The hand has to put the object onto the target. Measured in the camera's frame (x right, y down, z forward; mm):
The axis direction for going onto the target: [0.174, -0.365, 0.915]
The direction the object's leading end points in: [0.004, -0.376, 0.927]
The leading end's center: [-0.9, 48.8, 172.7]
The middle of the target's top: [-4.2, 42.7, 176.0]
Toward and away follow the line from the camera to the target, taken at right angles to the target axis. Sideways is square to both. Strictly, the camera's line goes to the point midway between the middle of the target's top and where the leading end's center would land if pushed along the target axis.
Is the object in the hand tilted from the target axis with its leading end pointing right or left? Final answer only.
left

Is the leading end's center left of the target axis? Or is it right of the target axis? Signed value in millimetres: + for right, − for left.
5.1

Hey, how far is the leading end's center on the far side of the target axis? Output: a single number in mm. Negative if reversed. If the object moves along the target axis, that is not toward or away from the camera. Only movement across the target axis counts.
3.3
